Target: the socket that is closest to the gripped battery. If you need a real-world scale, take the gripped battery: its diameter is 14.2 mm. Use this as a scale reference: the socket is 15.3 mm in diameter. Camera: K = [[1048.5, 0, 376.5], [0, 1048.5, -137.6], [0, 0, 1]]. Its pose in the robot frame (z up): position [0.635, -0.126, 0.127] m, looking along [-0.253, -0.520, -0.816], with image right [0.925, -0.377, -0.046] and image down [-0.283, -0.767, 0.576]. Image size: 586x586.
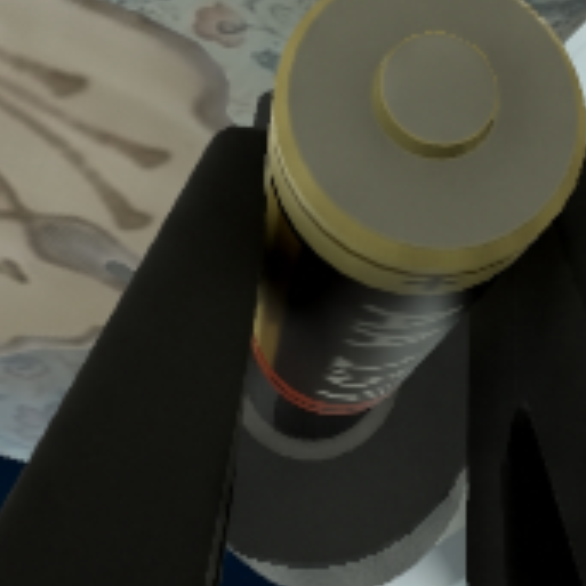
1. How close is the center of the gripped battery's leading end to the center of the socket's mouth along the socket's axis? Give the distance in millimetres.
Unclear from nearly end-on: about 23 to 36 mm. A side view would help.
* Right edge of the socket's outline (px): (386, 359)
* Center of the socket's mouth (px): (314, 360)
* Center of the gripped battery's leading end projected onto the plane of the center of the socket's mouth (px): (352, 397)
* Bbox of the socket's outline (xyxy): [242, 285, 386, 440]
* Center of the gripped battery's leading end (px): (335, 319)
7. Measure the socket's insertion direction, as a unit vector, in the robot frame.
[-0.35, -0.89, -0.28]
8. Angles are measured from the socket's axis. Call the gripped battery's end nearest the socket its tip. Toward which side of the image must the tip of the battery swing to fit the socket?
Right
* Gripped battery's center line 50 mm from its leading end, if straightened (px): (269, 8)
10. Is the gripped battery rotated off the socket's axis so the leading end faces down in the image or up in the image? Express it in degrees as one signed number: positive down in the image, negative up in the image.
-4
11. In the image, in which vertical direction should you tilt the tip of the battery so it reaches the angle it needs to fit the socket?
Down
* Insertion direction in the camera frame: [0.03, 0.62, 0.78]
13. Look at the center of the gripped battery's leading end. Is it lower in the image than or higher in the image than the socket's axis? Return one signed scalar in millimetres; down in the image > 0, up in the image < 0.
4
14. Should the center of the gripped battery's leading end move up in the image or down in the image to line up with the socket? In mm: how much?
Up, 4 mm
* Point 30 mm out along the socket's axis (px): (287, 270)
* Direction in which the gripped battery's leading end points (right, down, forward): [-0.12, 0.56, 0.82]
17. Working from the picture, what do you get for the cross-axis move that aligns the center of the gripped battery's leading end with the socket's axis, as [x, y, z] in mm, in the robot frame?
[-3.5, 2.4, -3.4]
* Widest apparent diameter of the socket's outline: 156 px
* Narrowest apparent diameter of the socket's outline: 142 px
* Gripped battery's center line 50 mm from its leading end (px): (440, 86)
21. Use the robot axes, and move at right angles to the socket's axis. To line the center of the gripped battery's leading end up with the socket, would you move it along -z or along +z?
-z
